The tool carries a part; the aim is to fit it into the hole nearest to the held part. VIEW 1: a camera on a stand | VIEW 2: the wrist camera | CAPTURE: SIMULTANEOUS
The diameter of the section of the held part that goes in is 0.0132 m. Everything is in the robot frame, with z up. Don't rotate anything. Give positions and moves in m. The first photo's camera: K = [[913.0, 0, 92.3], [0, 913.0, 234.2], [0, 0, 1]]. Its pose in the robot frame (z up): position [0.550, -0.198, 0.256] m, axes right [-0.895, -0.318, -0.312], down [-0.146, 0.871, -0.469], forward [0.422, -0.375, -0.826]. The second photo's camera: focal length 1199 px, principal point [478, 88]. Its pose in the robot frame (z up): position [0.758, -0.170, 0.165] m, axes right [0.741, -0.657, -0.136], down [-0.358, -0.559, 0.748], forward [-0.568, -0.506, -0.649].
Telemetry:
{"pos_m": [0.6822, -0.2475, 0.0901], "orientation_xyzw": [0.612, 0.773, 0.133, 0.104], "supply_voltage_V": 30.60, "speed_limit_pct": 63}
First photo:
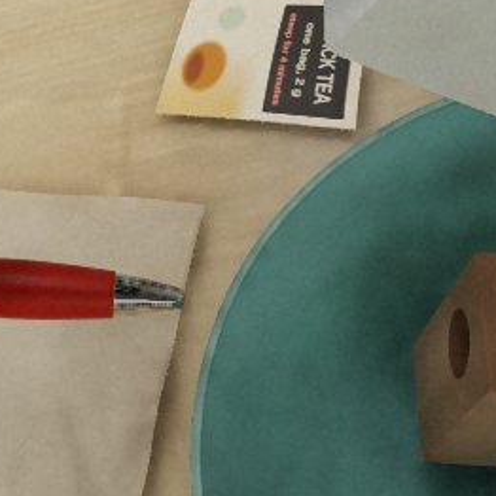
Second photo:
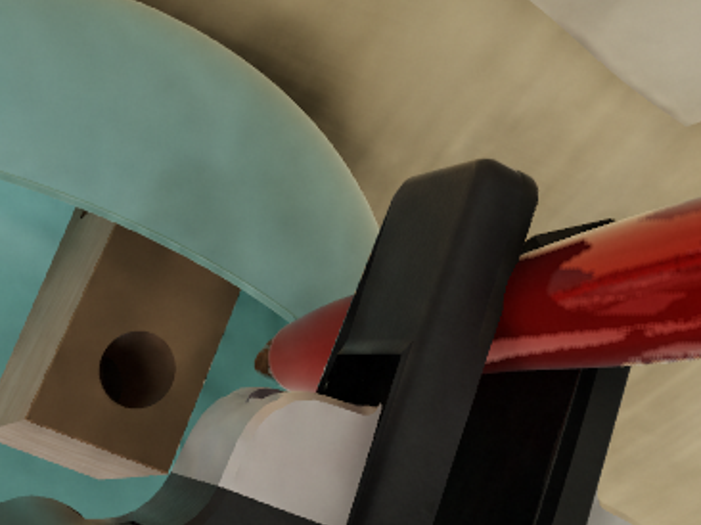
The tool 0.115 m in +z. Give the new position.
[0.6822, -0.2475, 0.2051]
